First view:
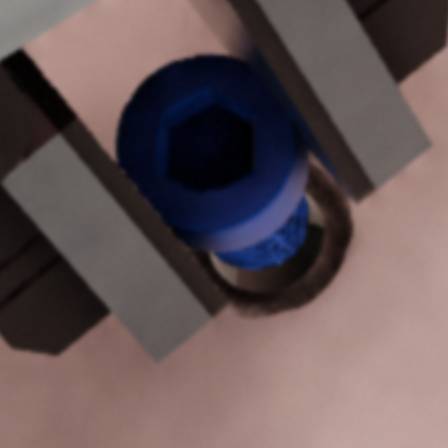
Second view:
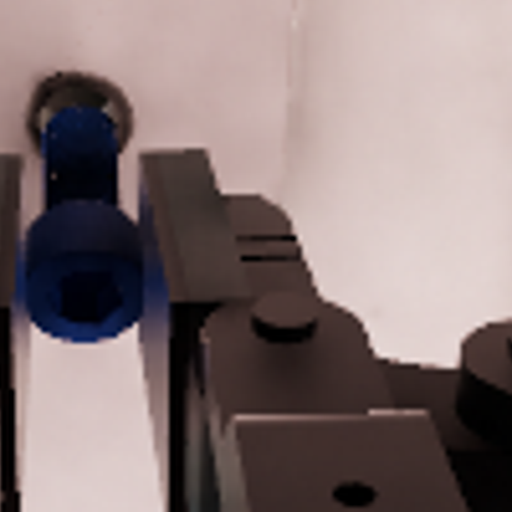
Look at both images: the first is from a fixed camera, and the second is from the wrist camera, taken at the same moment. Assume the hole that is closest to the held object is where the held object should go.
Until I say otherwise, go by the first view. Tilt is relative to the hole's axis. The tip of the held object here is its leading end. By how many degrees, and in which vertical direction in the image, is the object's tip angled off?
9° up
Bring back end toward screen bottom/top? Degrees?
Toward screen top, 9°
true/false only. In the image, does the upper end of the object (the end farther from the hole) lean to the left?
false
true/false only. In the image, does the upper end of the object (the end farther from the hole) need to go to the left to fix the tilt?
true
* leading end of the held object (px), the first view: [253, 216]
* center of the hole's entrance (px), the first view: [265, 235]
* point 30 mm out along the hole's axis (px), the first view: [173, 97]
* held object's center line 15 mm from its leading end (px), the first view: [228, 178]
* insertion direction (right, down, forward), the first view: [0.22, 0.31, 0.92]
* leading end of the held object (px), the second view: [79, 132]
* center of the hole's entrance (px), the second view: [77, 121]
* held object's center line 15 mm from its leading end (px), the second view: [82, 215]
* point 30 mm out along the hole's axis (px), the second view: [87, 252]
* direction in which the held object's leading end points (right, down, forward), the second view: [-0.01, -0.51, 0.86]
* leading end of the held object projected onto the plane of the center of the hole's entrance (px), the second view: [78, 119]
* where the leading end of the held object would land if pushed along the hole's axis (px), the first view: [264, 231]
